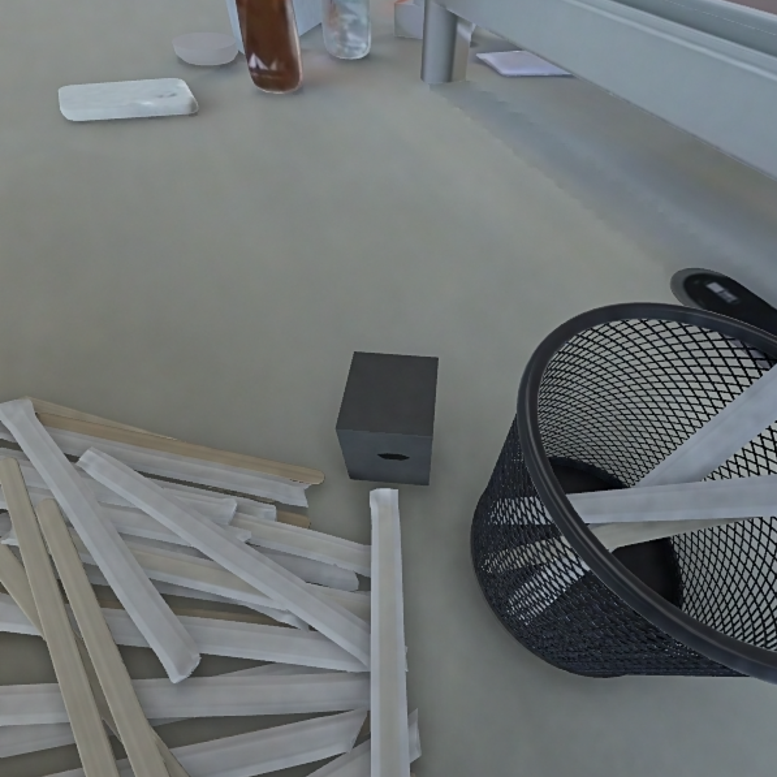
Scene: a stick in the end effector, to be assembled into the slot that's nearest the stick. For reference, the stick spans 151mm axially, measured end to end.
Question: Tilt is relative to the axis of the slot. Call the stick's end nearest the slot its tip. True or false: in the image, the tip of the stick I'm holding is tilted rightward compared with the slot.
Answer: False
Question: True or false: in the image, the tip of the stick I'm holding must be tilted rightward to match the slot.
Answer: True
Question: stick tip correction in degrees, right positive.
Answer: 9
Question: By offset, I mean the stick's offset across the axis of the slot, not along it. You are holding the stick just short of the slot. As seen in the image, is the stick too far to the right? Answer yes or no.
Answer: No
